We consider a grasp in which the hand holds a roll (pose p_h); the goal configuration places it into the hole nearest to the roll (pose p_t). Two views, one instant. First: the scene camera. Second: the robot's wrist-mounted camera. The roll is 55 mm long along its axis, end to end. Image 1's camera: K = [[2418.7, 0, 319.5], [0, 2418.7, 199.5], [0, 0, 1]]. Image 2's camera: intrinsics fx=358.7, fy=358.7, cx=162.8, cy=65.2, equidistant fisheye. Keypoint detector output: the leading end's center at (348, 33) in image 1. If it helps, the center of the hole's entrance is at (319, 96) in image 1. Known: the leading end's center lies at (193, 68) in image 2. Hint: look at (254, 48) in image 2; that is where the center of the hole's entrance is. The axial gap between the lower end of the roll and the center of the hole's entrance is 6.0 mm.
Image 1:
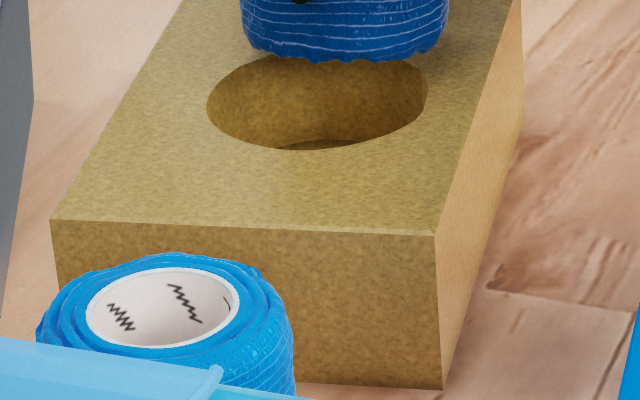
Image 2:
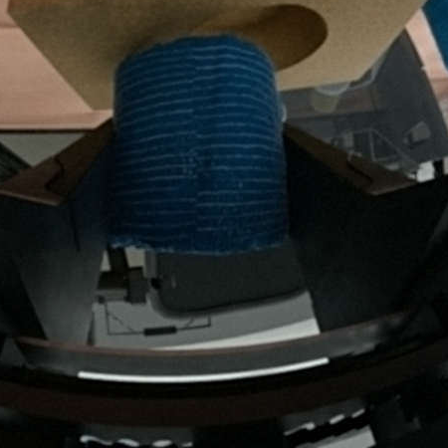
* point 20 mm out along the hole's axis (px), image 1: (312, 16)
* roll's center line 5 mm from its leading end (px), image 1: (347, 13)
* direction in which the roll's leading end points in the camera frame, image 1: [0.04, 0.91, 0.42]
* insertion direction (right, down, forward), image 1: [0.07, 0.87, 0.49]
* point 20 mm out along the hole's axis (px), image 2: (265, 105)
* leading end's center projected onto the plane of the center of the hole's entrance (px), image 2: (191, 51)
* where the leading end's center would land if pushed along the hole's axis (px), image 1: (349, 56)

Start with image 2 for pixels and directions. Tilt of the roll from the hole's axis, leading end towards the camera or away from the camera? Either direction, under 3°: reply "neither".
neither

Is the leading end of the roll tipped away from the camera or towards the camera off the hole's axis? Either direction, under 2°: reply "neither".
neither

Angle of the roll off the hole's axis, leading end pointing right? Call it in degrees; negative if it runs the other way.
+4.4

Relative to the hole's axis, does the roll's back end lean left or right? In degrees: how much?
left, 4.4°

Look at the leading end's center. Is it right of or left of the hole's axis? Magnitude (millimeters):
left, 20.4 mm

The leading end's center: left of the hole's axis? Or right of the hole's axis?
left

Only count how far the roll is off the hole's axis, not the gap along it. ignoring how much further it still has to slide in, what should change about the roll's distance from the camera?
make it farther

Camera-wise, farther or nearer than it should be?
Nearer

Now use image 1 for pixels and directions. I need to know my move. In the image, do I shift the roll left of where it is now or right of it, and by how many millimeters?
Left of it, 7.8 mm

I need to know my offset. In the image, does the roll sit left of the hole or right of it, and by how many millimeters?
Right of it, 7.8 mm

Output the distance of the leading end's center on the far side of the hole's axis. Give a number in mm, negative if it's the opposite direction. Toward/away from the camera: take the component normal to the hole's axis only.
+19.6

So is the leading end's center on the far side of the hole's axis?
yes
